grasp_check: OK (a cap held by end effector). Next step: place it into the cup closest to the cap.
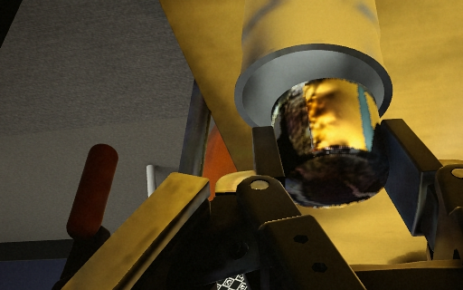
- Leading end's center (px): (322,111)
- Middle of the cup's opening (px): (311,98)
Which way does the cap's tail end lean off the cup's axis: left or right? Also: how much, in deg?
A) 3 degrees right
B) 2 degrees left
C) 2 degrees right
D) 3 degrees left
A
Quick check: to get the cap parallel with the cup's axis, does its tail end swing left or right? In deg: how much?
3 degrees left
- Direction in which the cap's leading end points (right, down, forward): [0.00, -0.81, 0.58]
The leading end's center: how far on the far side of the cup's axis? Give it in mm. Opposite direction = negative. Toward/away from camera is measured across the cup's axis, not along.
-1
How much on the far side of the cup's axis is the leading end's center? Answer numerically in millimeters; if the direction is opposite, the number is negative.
-1
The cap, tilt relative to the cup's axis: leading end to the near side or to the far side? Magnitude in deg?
1 degree to the far side
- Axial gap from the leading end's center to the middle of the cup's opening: 7 mm
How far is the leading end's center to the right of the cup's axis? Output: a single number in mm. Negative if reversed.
4
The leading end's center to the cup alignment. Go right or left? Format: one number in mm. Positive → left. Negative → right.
4
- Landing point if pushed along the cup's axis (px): (321,96)
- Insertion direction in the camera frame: [0.06, -0.83, 0.56]
